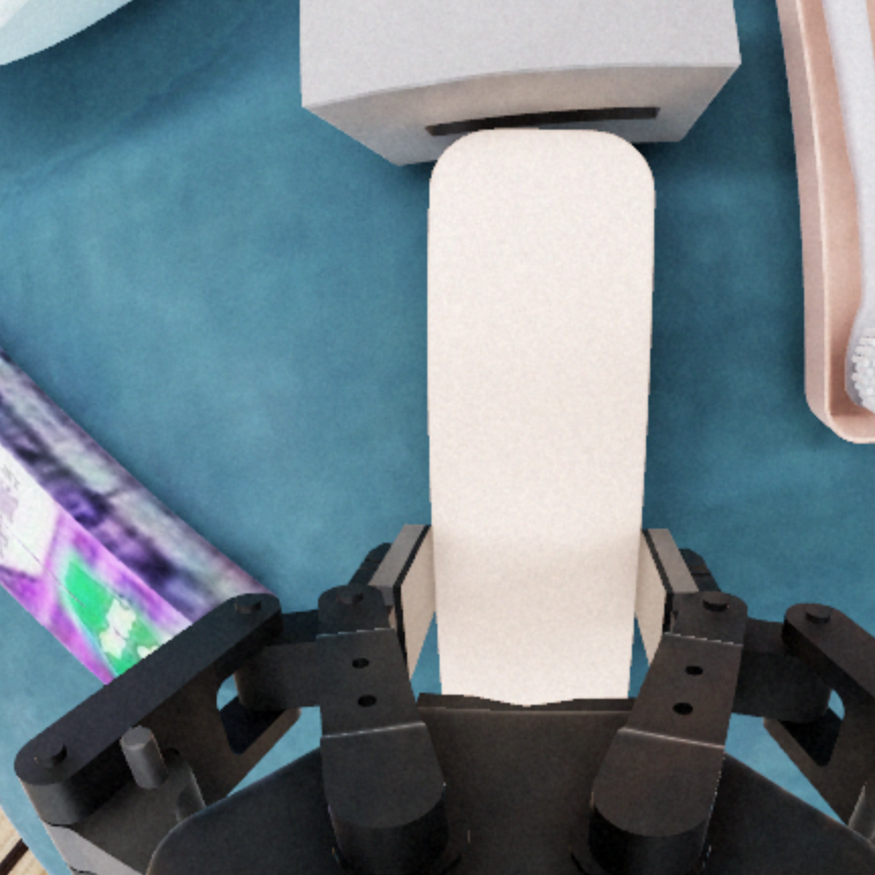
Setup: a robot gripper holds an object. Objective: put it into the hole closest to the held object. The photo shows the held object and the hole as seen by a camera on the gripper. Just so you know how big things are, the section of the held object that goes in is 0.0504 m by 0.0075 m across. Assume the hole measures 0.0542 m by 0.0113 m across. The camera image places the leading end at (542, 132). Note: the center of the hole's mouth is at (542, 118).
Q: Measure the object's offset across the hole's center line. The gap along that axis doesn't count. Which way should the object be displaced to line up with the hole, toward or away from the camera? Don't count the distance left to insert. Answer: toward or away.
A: away
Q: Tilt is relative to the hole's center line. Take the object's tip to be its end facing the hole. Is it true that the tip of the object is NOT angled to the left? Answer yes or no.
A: yes
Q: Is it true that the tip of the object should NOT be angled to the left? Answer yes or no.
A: no
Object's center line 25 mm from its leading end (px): (540, 237)
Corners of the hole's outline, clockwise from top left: (422, 126), (662, 106), (655, 118), (432, 137)
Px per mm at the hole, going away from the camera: 1.1
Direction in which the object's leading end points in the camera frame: [0.02, -0.96, -0.26]
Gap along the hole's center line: 4.2 mm
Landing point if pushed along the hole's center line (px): (541, 115)
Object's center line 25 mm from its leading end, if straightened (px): (551, 237)
